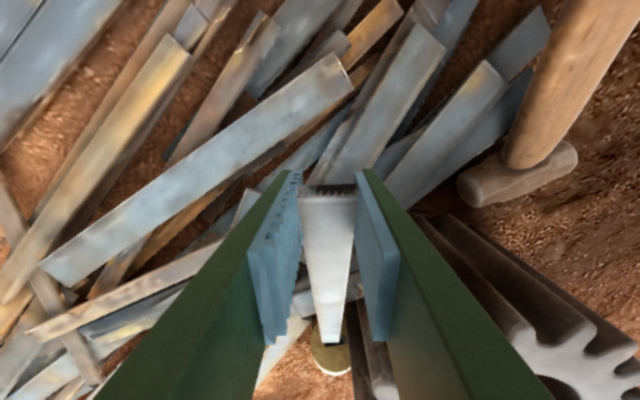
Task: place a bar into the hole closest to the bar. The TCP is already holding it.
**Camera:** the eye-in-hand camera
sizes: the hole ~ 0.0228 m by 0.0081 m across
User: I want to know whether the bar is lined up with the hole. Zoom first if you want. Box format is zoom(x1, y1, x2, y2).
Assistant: zoom(270, 270, 370, 370)
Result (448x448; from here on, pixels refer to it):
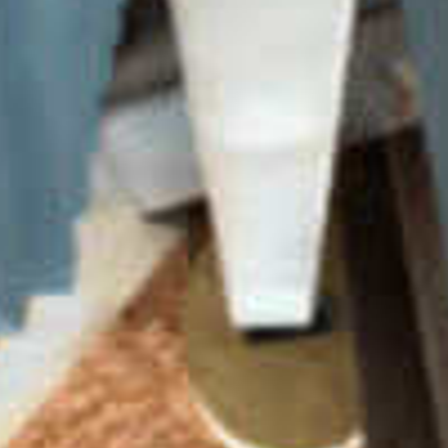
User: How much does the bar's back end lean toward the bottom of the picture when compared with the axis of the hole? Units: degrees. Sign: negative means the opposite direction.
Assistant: 1
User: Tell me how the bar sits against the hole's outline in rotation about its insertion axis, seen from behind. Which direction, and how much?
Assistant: Clockwise, 7 degrees
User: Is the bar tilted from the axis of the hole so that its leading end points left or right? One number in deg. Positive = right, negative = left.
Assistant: 1
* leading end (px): (270, 313)
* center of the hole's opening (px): (290, 319)
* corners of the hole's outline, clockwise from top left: (244, 307), (331, 294), (337, 330), (249, 344)
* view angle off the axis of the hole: 10°
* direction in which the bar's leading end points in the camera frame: [0.04, 0.67, 0.74]
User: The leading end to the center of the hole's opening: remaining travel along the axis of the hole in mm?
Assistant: Unclear from nearly end-on: roughly 1 to 32 mm. A side view would help.
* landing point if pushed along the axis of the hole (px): (270, 321)
